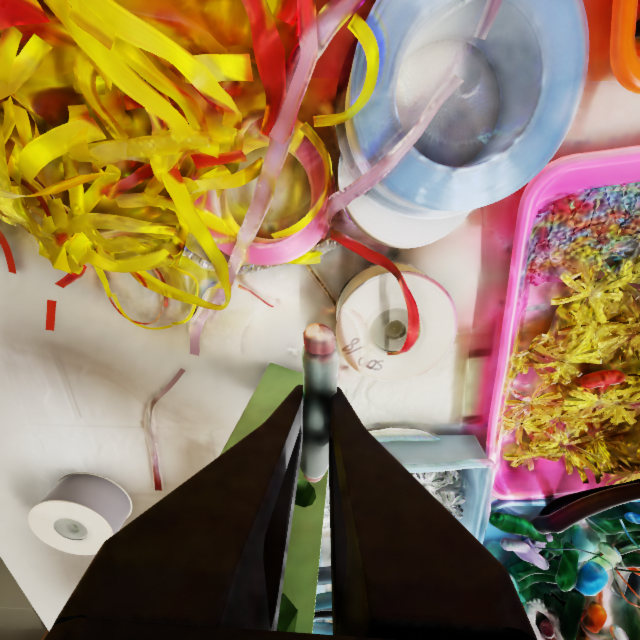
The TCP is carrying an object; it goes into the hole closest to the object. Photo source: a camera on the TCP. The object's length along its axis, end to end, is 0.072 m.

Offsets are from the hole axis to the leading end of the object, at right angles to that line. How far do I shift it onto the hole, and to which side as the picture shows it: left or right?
1.6 mm to the left
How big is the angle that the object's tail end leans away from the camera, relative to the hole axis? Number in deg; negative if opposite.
-9
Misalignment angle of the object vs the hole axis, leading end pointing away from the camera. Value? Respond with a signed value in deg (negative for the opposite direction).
9
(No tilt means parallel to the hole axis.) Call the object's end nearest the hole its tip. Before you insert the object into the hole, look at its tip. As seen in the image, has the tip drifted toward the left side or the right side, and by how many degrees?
The right side, 14 degrees
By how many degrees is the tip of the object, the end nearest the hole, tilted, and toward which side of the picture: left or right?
14° to the right
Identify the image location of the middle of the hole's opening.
[302, 492]
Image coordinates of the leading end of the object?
[313, 476]
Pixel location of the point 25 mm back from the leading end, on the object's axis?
[315, 433]
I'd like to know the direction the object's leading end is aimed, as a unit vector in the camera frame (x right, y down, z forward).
[-0.04, 0.89, 0.45]
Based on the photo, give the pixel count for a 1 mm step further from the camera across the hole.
2.1
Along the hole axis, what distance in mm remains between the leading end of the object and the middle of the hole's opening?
10.8 mm
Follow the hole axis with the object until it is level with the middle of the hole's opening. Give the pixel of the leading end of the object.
[306, 493]
